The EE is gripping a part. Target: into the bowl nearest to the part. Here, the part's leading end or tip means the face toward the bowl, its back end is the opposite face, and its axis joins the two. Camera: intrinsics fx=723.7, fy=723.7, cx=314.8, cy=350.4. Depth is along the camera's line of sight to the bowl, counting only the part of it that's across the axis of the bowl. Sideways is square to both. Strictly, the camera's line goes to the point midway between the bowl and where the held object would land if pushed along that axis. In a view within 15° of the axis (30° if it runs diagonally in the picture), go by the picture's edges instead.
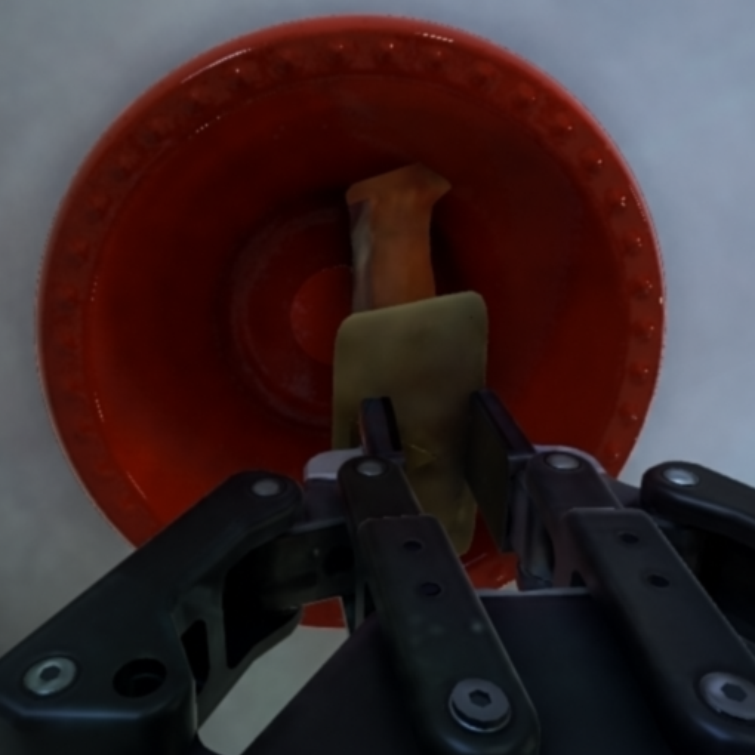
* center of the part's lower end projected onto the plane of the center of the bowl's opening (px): [404, 425]
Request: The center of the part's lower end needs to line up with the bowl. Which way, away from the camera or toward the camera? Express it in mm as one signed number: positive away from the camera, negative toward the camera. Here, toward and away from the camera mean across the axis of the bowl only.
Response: -21
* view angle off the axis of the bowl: 17 deg
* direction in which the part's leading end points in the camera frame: [-0.07, -0.31, 0.95]
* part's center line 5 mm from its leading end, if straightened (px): [410, 438]
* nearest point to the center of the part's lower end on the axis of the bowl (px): [361, 360]
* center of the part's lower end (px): [406, 431]
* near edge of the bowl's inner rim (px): [236, 104]
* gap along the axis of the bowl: 3 mm
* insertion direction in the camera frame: [-0.06, -0.25, 0.97]
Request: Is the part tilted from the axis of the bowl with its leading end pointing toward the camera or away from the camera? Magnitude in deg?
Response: toward, 3 deg
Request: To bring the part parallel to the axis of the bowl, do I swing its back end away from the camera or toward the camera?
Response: toward
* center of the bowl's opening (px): [359, 356]
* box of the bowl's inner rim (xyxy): [90, 81, 617, 588]
